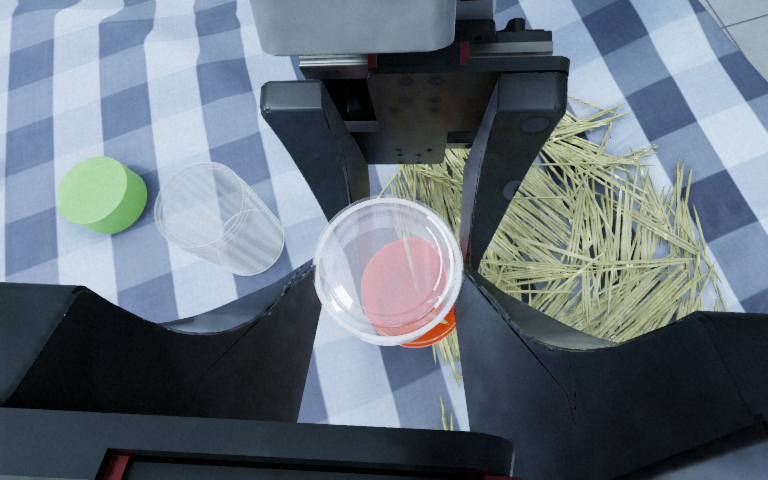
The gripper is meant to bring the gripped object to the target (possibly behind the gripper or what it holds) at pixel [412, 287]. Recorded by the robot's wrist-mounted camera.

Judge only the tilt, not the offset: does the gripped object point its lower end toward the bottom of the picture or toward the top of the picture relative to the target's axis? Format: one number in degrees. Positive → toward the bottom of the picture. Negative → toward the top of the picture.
0
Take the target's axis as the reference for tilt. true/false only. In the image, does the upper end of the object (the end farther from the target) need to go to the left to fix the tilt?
true
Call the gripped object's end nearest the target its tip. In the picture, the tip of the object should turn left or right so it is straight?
right
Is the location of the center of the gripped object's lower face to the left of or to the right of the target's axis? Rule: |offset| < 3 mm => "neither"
left
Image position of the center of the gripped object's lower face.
(388, 282)
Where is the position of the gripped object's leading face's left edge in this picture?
(327, 283)
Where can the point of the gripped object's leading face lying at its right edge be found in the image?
(449, 282)
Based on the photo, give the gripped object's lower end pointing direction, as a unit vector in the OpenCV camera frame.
[0.01, 0.30, 0.95]
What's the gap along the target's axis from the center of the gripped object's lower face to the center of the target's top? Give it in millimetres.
Hard to tell when looking along the axis: roughly 0 to 18 mm. A side view would help.
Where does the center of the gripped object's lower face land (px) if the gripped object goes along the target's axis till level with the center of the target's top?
(390, 288)
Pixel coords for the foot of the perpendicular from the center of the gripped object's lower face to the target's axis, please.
(411, 281)
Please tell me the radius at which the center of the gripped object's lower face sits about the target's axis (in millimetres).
9.4
